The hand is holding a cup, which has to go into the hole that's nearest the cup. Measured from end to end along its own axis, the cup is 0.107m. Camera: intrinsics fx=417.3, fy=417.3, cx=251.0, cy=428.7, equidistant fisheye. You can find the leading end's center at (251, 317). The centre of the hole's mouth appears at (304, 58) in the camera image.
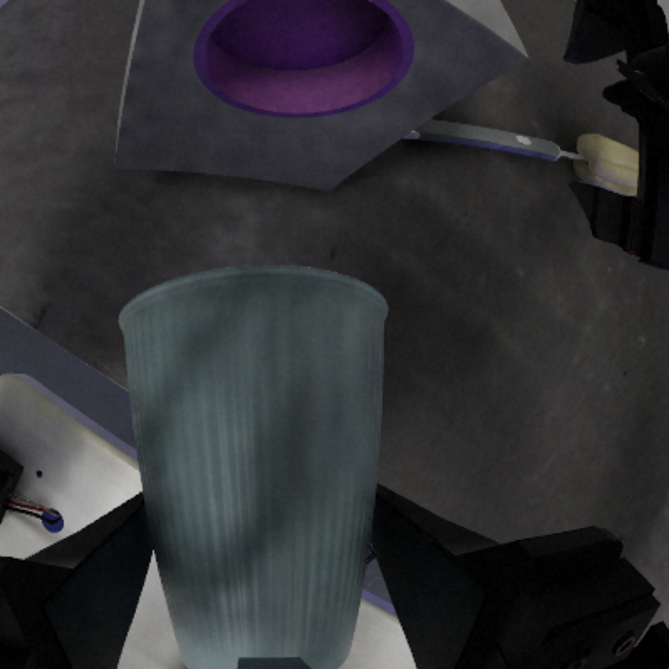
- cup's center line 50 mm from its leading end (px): (258, 479)
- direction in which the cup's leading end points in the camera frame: [-0.04, -1.00, 0.03]
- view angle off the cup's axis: 73 degrees
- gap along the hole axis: 118.1 mm
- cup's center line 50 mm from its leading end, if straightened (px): (258, 476)
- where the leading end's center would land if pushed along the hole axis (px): (238, 43)

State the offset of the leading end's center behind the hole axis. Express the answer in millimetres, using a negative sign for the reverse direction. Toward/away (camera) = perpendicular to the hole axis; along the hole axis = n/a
-12.7

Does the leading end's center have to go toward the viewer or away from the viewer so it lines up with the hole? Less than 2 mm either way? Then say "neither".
away

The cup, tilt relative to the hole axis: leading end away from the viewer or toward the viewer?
away
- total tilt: 8 degrees
